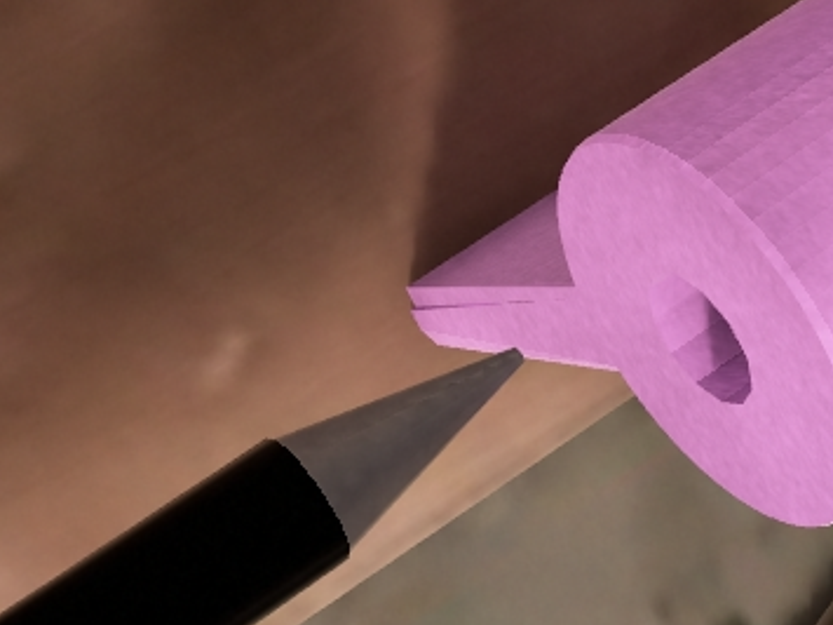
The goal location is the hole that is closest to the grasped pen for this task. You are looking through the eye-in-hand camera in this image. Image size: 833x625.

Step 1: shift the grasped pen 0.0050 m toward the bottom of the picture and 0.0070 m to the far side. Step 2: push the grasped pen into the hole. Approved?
Yes. It's already straight, so go ahead.
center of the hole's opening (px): [699, 339]
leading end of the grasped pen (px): [518, 354]
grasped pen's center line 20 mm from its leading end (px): [212, 562]
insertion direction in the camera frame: [0.80, -0.54, 0.26]
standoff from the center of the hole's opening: 0.0122 m
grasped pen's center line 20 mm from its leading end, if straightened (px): [212, 561]
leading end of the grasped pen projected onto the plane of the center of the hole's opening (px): [692, 237]
